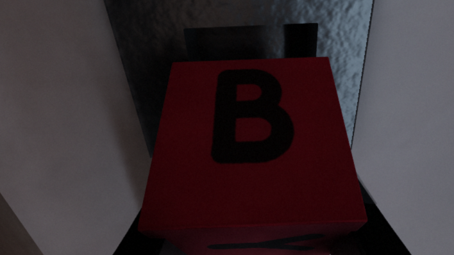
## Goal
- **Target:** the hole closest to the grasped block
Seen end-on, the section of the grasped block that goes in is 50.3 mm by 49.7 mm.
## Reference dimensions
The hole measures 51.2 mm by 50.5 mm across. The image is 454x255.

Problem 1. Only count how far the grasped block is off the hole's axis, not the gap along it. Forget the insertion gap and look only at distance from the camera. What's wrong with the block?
Too far from the camera.
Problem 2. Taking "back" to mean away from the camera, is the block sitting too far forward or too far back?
too far back
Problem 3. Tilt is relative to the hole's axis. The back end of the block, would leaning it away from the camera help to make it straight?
No
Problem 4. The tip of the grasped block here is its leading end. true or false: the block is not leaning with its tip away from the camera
true
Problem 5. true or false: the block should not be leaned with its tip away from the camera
false
